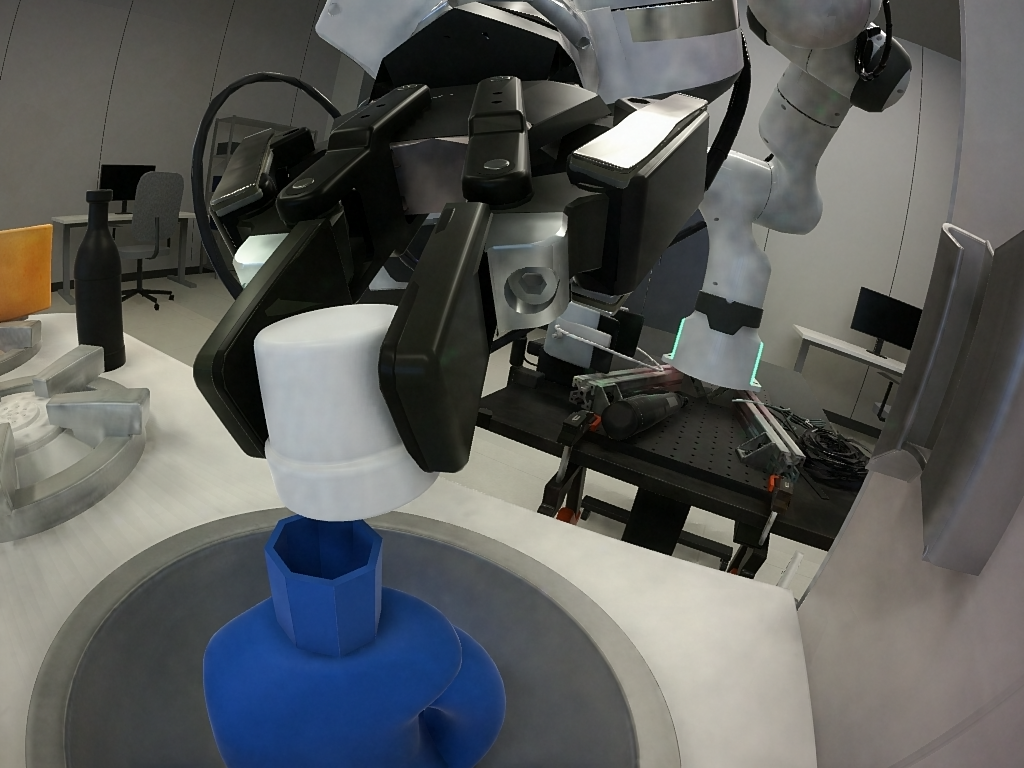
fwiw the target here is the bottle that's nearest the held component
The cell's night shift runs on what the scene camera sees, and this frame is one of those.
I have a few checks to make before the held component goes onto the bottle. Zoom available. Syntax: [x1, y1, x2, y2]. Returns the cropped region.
[170, 350, 570, 750]
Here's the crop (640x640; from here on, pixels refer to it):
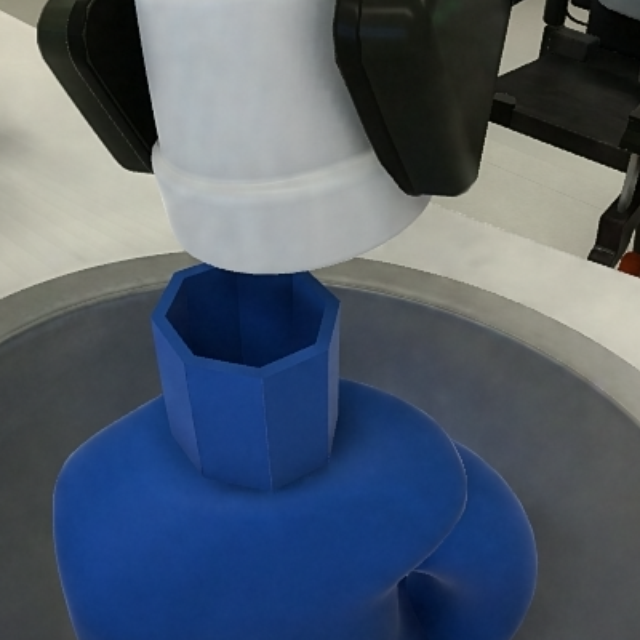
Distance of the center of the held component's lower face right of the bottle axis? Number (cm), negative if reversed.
0.55
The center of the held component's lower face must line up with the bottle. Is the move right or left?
left
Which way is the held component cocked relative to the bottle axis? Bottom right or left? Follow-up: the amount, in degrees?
13 degrees right
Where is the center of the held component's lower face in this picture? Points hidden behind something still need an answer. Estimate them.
(301, 194)
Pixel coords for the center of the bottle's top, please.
(246, 309)
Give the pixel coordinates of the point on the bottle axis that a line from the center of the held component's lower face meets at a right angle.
(243, 185)
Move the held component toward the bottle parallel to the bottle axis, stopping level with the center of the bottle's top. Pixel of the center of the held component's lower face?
(299, 318)
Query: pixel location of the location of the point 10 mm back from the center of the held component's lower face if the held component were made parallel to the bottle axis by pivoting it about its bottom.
(306, 97)
